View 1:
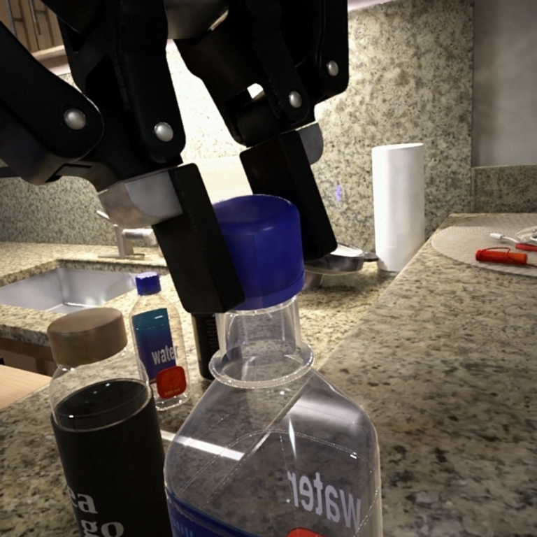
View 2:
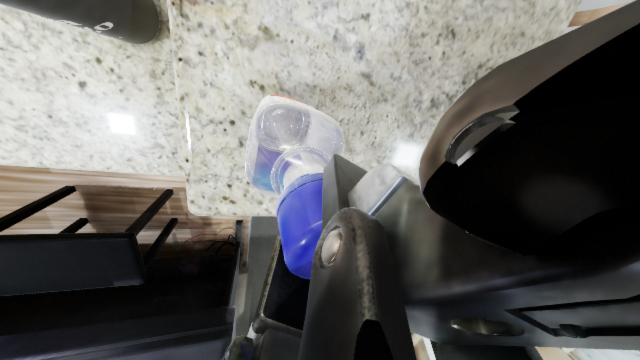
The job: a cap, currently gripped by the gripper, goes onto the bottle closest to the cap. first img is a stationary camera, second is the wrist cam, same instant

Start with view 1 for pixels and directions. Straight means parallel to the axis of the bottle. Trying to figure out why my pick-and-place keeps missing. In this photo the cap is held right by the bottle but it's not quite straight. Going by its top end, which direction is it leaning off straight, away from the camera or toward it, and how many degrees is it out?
Toward the camera, 10°

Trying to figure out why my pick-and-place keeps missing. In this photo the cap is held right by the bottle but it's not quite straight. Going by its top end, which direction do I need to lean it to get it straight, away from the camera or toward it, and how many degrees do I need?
Away from the camera, 10°
